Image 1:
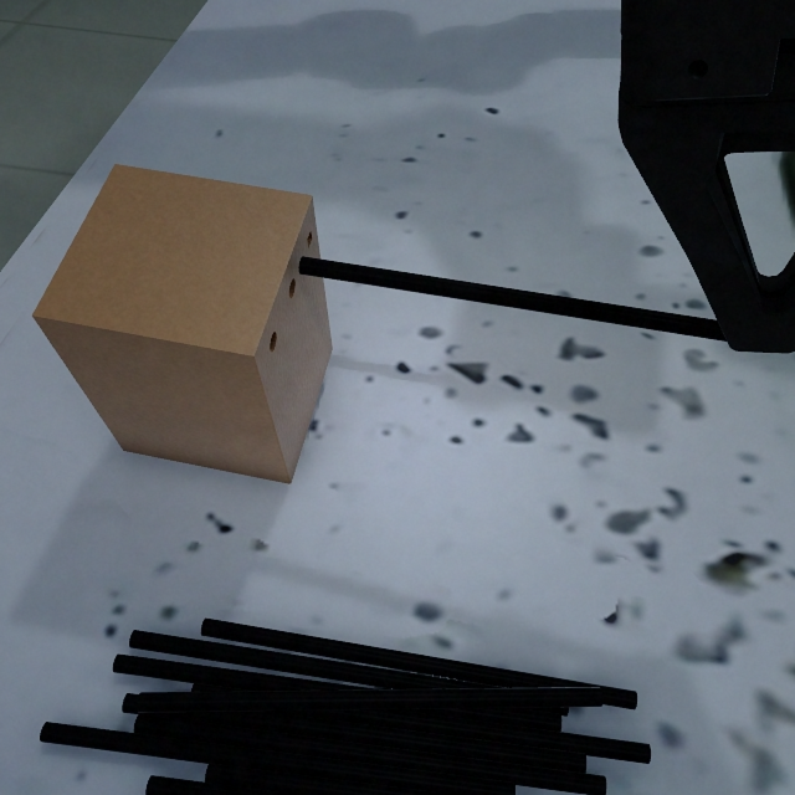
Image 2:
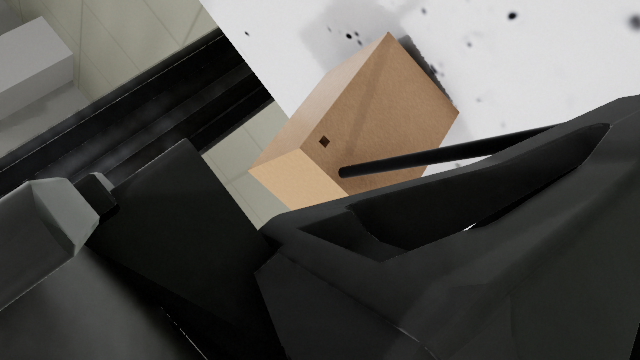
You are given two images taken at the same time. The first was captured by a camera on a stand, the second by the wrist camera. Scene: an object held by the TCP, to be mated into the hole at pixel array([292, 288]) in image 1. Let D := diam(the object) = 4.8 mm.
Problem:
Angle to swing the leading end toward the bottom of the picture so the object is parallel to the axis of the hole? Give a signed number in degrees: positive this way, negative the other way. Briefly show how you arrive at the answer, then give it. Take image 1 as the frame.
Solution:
Leading end at (301, 265)
50 mm back along its center line: (487, 294)
If it were straight, that would be at (487, 296)
The difference has a component of 2.1 px toward the top of the picture
At about 3.92 px/mm, that's 2.1 / 3.92 = 0.5 mm
Its rear end leans asin(0.5 / 50) = 1° that way, so its leading end points toward the bottom of the picture
Answer: -1
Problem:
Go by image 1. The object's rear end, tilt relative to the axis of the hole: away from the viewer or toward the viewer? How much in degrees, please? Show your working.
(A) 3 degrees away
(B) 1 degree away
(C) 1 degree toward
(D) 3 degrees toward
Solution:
If it were straight, the object would be seen about 75° from end-on
It's seen about 72° from end-on
Its rear end leans 75 - 72 = 3° toward the viewer, so its leading end points away from the viewer
Answer: D
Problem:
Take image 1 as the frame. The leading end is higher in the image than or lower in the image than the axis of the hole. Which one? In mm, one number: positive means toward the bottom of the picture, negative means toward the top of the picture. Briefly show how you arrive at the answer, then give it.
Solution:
Leading end at (301, 265), hole at (292, 288)
Gap along the axis ≈ 2.1 mm
Pushed straight in, it lands at (294, 263)
Its miss has a component of 24.6 px toward the top of the picture
Scale that way ≈ 3.76 px/mm
Offset = 24.6 / 3.76 = 6.5 mm
Answer: -6.5
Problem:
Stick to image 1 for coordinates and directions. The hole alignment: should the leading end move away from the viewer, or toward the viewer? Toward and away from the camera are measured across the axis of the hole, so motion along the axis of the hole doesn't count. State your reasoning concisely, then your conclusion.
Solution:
Image 1: leading end at (301, 265), hole at (292, 288)
Image 2: leading end at (343, 172), hole at (353, 170)
Let g be the gap along the axis, d the offset away from image 1's camera, and s the offset downward in image 1
s ≈ -6.5 mm
In image 1 it looks 1.5 mm out along the axis: 0.97 g + 0.26 d = 1.5
In image 2 it looks -0.3 mm across the axis (down is positive): -0.95 d + 0.32 s = -0.3
Solving: g = 2.0 mm, d = -1.9 mm
Answer: Away
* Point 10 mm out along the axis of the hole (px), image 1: (328, 294)
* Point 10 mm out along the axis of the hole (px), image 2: (367, 166)
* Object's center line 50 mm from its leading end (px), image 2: (425, 158)
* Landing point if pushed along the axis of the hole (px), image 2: (340, 173)
